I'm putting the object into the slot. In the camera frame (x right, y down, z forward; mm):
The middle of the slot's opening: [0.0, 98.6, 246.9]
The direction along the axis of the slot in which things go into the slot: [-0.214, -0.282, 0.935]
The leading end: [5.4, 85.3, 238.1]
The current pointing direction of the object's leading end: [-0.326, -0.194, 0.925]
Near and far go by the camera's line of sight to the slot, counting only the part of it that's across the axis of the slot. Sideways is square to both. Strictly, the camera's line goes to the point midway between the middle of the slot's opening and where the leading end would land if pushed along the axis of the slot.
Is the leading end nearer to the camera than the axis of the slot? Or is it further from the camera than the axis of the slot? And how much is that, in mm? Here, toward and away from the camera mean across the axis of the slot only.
13.5 mm nearer
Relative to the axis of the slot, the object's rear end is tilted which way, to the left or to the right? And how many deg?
8° right
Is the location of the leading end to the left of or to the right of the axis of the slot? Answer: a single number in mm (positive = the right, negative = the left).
8.5
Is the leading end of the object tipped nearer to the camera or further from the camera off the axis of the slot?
Further
